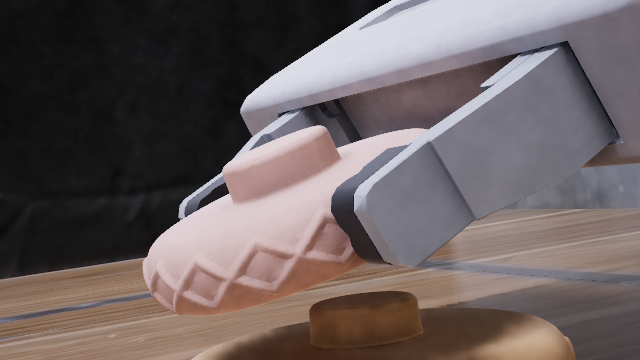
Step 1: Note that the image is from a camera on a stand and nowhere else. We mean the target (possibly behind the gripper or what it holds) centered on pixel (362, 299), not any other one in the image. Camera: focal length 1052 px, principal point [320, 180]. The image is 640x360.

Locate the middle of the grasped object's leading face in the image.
[316, 250]
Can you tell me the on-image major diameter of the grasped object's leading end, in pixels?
308
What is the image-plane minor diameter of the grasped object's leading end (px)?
62
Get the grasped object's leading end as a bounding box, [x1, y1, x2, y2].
[175, 188, 460, 321]
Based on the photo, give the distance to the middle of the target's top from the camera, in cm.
25.1 cm
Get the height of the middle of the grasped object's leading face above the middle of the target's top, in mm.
13
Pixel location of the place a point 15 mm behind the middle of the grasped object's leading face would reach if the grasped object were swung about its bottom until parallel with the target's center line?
[309, 185]
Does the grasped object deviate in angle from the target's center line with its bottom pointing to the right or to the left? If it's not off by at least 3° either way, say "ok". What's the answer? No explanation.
right
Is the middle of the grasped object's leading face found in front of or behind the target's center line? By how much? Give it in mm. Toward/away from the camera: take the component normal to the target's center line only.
7 mm in front
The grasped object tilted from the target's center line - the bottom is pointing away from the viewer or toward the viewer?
away
